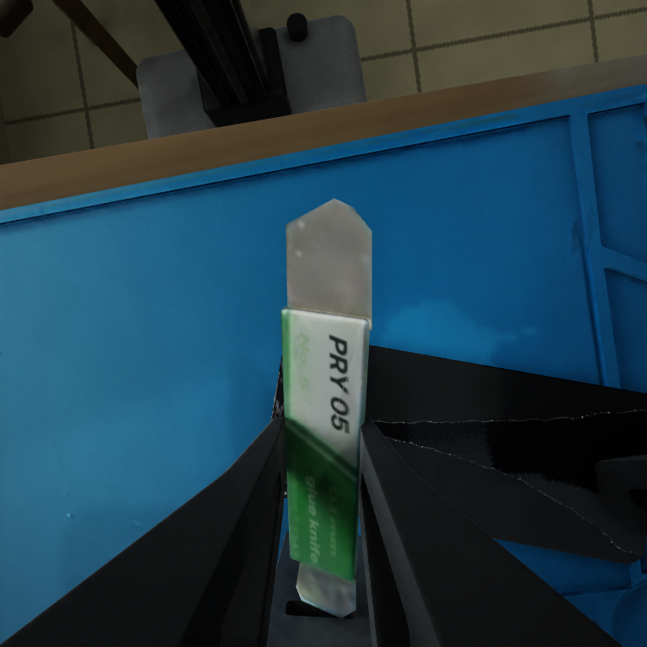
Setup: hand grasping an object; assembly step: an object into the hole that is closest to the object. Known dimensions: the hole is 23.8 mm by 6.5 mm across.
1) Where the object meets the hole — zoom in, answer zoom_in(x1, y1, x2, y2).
zoom_in(190, 327, 510, 647)
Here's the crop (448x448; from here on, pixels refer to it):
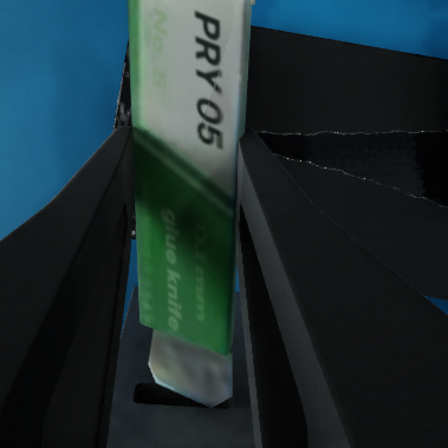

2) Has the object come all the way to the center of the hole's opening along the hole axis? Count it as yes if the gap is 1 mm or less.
yes

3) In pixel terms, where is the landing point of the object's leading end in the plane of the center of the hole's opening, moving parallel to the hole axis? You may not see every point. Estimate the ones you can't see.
(186, 401)

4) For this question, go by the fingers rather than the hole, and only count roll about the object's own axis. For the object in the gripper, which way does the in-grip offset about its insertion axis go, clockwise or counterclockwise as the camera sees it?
clockwise

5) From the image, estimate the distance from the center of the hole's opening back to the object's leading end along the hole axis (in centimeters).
0.1

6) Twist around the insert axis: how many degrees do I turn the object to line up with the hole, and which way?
16.0°, counterclockwise

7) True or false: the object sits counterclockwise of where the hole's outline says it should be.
False.

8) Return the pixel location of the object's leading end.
(186, 397)

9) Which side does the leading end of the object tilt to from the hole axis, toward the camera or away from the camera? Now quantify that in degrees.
14.5 degrees away

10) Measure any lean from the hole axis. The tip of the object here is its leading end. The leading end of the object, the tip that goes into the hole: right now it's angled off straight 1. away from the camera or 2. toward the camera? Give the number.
1

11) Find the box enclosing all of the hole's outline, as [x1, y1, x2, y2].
[132, 383, 234, 408]

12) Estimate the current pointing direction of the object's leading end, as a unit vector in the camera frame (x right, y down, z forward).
[-0.02, 0.96, 0.30]

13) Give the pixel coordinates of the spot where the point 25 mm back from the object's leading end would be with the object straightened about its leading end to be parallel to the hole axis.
(188, 292)

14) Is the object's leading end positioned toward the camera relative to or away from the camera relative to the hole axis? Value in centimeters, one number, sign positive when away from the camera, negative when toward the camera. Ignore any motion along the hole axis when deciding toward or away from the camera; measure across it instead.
-0.2

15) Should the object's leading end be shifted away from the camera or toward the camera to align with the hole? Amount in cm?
0.2 cm away

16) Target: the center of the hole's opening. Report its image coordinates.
(184, 395)

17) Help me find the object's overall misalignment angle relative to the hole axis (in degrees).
14.5
